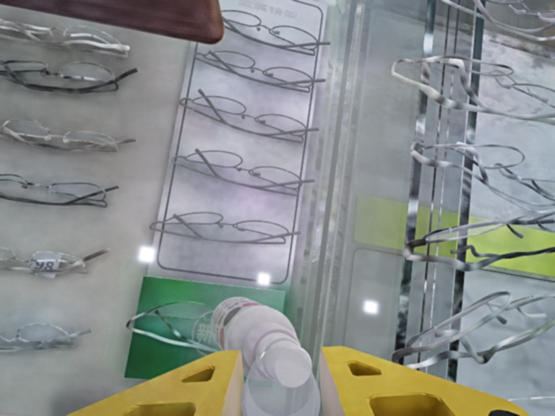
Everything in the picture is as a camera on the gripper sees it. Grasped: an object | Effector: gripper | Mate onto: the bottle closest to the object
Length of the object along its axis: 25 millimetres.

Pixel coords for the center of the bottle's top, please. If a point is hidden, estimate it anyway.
(293, 367)
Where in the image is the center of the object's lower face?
(280, 381)
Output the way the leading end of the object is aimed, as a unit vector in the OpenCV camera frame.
[0.01, 0.22, 0.98]
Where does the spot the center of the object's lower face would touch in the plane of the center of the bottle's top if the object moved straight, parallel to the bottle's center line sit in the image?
(262, 362)
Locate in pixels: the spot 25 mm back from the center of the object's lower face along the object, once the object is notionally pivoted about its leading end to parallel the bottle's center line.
(310, 411)
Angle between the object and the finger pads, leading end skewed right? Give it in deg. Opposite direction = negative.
0
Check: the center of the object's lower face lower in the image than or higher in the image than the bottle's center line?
Higher
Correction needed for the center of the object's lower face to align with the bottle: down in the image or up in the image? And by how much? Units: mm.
Down, 2.0 mm
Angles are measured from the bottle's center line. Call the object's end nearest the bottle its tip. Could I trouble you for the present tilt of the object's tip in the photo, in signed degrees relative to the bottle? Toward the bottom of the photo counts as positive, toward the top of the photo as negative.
+5°
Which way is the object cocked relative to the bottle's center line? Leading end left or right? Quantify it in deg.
Right, 14 degrees
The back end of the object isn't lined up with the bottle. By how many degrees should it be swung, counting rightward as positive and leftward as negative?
+14°
